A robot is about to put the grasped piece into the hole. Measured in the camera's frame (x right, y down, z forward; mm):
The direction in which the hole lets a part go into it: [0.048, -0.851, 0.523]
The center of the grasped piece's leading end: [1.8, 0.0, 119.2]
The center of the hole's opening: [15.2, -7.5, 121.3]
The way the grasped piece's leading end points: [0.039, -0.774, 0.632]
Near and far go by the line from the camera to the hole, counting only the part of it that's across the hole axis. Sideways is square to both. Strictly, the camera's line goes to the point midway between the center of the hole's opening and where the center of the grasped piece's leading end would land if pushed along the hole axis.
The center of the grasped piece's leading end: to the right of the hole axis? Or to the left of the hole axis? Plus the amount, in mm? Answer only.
left, 13 mm
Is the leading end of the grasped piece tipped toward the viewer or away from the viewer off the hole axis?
away
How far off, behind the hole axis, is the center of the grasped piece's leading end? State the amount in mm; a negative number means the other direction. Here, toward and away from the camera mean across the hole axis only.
+1
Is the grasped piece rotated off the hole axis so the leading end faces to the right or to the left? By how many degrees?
left, 1°
